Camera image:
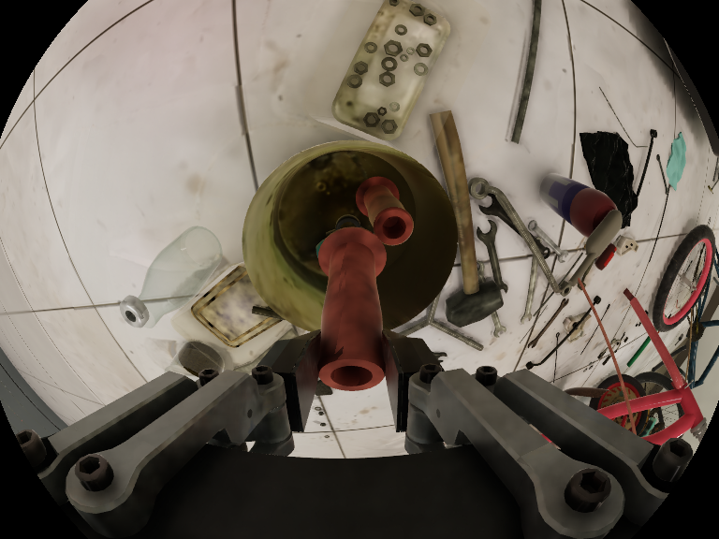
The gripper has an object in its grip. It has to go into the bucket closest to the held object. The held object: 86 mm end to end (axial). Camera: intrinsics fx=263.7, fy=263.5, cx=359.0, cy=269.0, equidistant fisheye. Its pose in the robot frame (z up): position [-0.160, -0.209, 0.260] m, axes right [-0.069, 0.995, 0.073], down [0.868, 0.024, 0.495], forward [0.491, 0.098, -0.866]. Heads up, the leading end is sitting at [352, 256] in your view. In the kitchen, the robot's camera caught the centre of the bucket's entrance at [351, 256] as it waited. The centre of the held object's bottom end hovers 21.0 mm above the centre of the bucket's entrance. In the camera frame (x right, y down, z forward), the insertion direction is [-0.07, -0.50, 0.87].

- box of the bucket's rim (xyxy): [243, 142, 455, 336]
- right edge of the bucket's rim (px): [456, 245]
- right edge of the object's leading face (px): [385, 253]
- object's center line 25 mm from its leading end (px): [352, 280]
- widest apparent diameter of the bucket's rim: 213 px
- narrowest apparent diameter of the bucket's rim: 193 px
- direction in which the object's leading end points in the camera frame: [-0.02, -0.60, 0.80]
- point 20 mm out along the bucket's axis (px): [353, 269]
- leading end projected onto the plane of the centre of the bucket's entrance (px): [350, 242]
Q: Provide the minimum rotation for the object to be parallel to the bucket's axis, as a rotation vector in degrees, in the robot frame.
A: [-3, -7, 0]
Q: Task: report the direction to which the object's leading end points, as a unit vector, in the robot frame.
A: [-0.12, 0.05, -0.99]
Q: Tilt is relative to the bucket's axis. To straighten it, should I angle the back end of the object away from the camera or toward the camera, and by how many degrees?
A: Toward the camera, 7 degrees
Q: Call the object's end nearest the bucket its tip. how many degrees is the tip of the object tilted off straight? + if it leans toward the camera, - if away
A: +7°
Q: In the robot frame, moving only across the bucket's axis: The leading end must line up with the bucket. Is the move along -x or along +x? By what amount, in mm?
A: 10.8 mm +x
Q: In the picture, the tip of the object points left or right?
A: right
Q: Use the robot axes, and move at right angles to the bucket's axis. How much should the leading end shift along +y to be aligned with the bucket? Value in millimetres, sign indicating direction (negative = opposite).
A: 1.1
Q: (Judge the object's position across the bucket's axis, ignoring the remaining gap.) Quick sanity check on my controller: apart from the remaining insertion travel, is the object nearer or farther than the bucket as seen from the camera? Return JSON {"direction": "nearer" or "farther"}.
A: {"direction": "nearer"}
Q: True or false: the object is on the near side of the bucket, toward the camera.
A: True
